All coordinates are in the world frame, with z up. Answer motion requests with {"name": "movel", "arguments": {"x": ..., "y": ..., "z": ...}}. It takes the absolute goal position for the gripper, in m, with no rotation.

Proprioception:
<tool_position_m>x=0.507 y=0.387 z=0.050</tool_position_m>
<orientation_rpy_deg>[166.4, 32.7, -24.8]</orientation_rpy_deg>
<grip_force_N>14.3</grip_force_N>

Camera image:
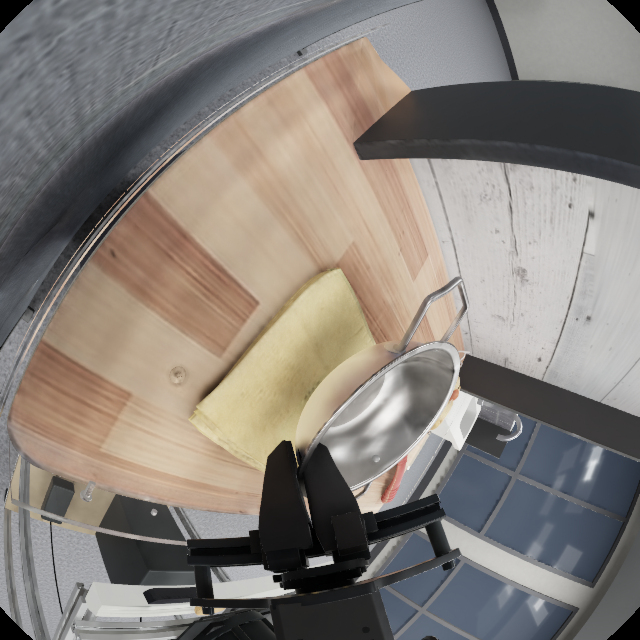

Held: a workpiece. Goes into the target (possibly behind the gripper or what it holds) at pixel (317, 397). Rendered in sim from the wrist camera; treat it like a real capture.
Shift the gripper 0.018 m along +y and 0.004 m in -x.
{"name": "movel", "arguments": {"x": 0.503, "y": 0.405, "z": 0.050}}

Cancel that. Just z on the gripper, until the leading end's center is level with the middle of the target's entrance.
{"name": "movel", "arguments": {"x": 0.507, "y": 0.387, "z": 0.033}}
